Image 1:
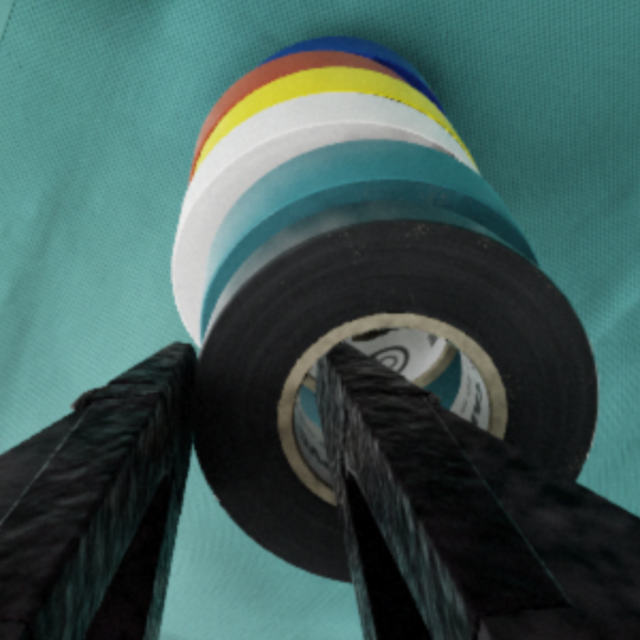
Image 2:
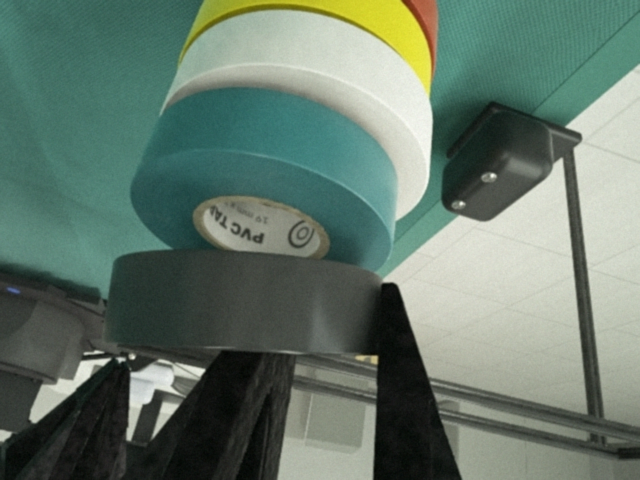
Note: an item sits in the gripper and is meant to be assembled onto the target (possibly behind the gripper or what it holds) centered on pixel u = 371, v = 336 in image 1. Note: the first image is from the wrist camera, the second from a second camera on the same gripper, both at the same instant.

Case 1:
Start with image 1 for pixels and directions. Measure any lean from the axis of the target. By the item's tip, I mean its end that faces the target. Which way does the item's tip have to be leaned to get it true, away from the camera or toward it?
Toward

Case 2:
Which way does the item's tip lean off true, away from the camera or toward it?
Away

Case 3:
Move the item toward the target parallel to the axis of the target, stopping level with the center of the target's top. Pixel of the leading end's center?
(368, 337)

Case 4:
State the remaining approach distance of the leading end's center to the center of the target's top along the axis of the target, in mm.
11.6 mm

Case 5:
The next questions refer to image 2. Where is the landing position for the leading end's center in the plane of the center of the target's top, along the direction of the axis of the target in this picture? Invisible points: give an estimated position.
(262, 235)

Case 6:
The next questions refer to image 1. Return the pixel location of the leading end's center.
(377, 374)

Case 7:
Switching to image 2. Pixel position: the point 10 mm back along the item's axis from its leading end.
(250, 313)

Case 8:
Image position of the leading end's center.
(253, 274)

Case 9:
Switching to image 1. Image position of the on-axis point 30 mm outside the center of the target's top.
(395, 444)

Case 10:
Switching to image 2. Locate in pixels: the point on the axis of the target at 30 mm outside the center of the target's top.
(234, 343)

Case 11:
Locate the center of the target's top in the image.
(261, 235)
